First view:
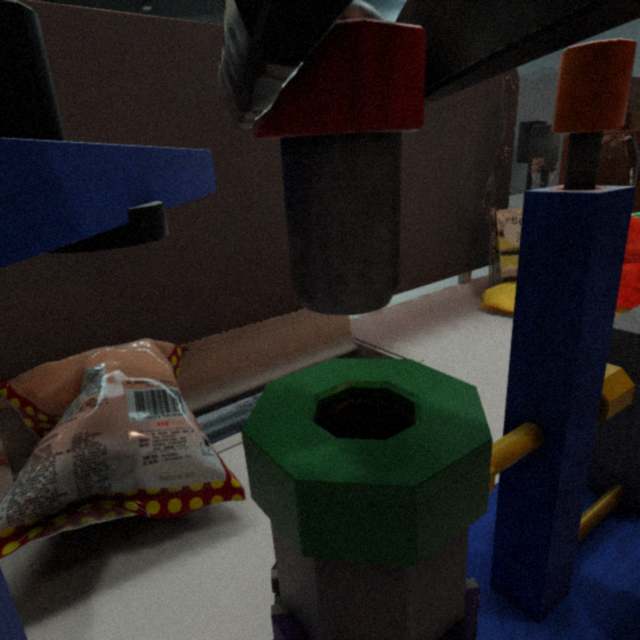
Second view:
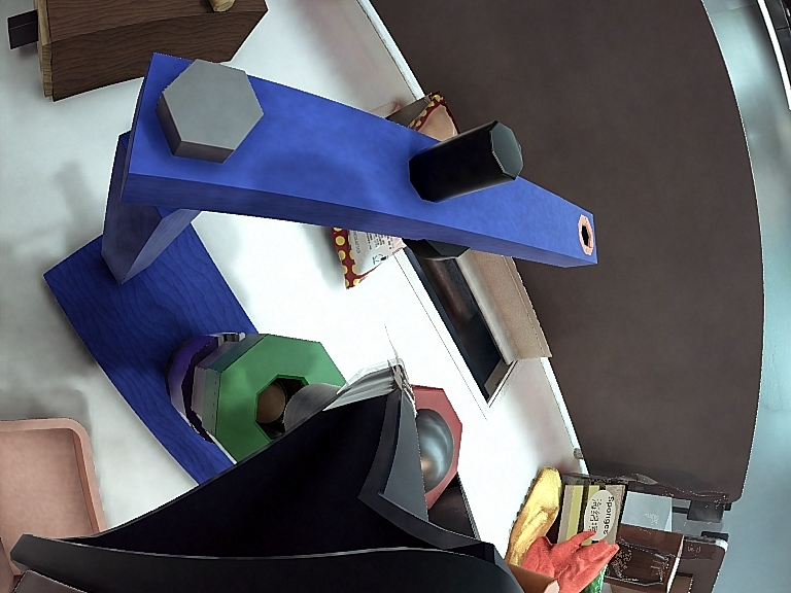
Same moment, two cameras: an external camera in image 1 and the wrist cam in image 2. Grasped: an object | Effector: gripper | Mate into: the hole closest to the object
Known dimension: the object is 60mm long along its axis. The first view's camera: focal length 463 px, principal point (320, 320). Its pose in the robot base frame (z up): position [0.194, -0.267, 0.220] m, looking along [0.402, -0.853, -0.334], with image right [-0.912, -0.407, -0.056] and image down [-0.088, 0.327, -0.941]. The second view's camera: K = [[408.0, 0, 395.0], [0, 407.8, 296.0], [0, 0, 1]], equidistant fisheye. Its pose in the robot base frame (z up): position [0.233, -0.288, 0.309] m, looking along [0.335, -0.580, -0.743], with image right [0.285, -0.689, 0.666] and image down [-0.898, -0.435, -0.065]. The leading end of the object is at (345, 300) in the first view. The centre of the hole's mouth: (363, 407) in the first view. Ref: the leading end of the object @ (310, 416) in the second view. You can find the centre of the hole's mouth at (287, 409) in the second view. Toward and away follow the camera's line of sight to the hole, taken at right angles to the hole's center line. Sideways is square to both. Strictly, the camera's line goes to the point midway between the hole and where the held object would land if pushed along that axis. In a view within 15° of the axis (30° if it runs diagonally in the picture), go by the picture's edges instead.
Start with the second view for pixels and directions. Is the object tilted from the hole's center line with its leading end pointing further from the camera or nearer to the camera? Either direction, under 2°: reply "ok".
ok
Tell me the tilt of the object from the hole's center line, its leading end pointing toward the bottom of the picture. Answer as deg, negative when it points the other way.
-0.7
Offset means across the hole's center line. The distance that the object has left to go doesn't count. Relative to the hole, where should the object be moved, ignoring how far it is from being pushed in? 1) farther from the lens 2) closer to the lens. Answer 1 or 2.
1
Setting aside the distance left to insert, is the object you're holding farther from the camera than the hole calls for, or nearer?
Nearer
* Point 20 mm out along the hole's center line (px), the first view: (361, 339)
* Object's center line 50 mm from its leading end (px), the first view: (338, 58)
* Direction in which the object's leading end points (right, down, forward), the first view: [0.05, 0.94, 0.35]
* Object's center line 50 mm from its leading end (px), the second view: (411, 451)
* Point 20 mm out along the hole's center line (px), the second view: (310, 418)
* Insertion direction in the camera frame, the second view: [-0.67, 0.07, 0.74]
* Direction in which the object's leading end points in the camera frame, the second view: [-0.66, 0.06, 0.75]
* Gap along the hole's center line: 32.9 mm
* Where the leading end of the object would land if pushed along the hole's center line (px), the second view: (271, 402)
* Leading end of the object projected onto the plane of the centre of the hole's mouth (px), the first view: (350, 423)
